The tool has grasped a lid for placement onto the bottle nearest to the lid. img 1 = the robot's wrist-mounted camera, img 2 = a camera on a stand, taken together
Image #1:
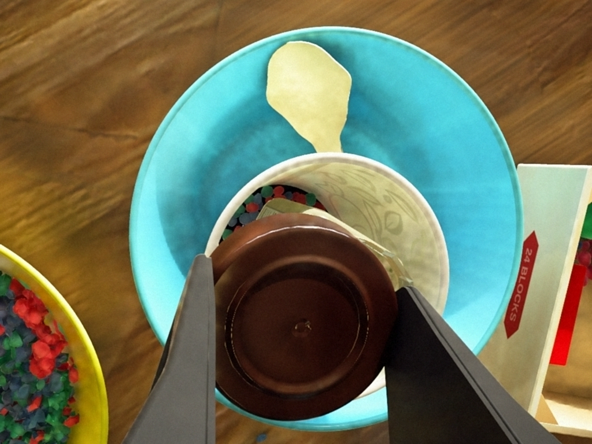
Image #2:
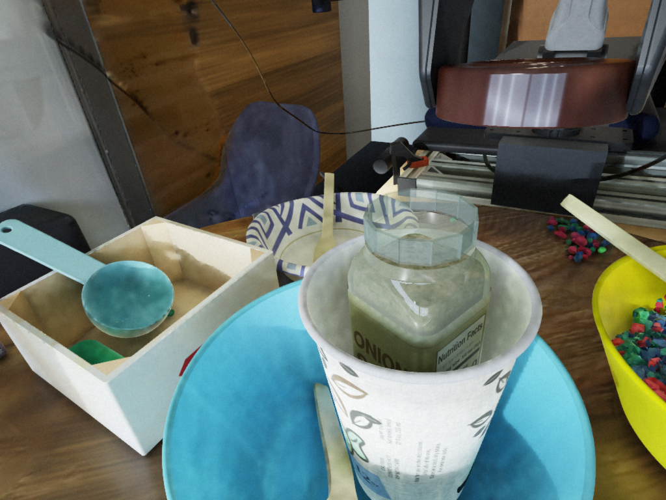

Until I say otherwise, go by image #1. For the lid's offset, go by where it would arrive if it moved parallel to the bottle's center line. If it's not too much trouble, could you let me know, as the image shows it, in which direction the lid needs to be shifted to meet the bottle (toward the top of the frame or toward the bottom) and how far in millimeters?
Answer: Toward the bottom of the frame, 9.5 mm
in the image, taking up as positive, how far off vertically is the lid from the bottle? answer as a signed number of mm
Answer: +9.5 mm
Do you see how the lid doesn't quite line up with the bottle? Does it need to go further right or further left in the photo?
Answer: It needs to go further right.
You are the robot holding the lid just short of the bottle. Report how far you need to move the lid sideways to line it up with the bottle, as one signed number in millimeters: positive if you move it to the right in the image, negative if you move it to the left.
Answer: +27.1 mm
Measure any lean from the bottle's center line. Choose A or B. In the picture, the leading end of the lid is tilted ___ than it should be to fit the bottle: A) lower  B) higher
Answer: B
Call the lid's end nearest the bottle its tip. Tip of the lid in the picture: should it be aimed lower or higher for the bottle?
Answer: lower
